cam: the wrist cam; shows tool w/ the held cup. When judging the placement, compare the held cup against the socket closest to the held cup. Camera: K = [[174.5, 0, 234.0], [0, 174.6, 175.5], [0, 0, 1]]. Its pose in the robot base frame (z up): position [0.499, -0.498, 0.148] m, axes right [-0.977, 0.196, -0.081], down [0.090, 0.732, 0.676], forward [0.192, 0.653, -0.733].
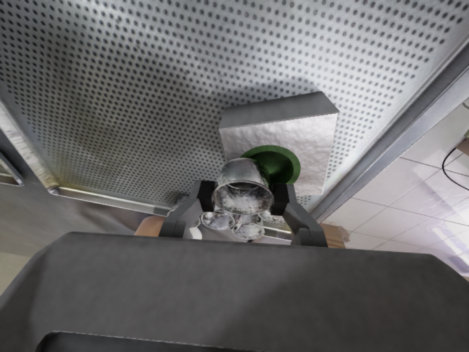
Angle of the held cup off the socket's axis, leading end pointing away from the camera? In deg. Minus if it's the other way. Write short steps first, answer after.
Leading end at (243, 175)
20 mm back along its center line: (242, 195)
If it were straight, that would be at (242, 194)
The difference has a component of 2.0 px away from the camera
At about 0.94 px/mm, that's 2.0 / 0.94 = 2.1 mm
Its tail end leans asin(2.1 / 20) = 6° that way, so its leading end points towards the camera
Final answer: -6
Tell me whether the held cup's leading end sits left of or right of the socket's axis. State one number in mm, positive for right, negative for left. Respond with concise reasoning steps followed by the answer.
Leading end at (243, 175), socket at (266, 172)
Gap along the axis ≈ 4.6 mm
Pushed straight in, it lands at (244, 171)
Its miss has a component of 22.6 px left
Scale that way ≈ 1.25 px/mm
Offset = 22.6 / 1.25 = 18.1 mm
Final answer: -18.1
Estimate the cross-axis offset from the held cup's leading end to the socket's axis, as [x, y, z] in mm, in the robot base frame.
[-17.8, 3.7, 0.0]
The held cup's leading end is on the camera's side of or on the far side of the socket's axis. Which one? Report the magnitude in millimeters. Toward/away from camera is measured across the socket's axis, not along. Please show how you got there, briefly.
Leading end at (243, 175), socket at (266, 172)
Gap along the axis ≈ 4.6 mm
Pushed straight in, it lands at (244, 171)
Its miss has a component of 1.7 px towards the camera
Scale that way ≈ 0.93 px/mm
Offset = 1.7 / 0.93 = 1.8 mm
Final answer: camera's side, 1.8 mm
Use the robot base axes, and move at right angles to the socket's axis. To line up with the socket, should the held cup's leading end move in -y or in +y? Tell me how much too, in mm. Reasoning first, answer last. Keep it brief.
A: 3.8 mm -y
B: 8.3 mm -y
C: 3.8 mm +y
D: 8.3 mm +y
Move right ≈ 18.1 mm, along [-0.99, 0.11, 0.00]
Move away from the camera ≈ 1.8 mm, along [0.11, 0.99, 0.00]
y: 18.1 × 0.11 + 1.8 × 0.99 = 3.8 mm
Final answer: C
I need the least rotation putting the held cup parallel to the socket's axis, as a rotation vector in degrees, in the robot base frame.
[6, -1, 0]
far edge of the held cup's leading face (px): (245, 189)
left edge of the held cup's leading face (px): (219, 175)
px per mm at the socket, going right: 1.3
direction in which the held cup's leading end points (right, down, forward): [0.07, -0.75, 0.66]
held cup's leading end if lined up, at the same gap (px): (267, 176)
